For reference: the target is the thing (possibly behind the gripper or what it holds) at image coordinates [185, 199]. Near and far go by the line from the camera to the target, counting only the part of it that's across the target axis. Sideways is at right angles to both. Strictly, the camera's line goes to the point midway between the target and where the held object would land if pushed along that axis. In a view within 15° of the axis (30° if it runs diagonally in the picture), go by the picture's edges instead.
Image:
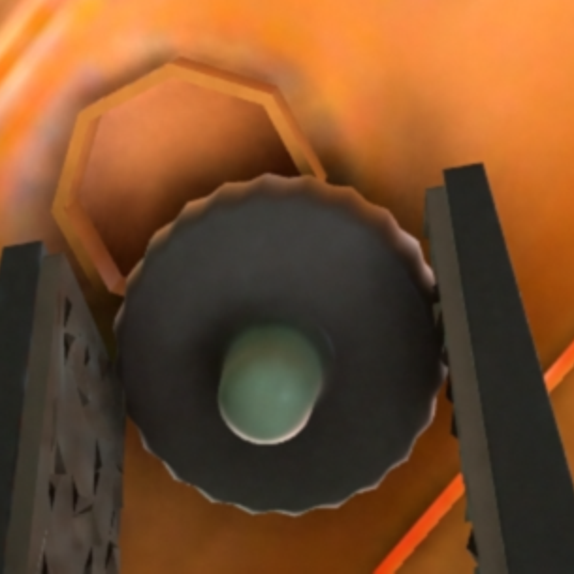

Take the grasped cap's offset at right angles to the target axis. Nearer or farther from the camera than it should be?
farther
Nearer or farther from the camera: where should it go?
nearer
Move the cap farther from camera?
No
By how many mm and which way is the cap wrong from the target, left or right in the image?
17 mm right
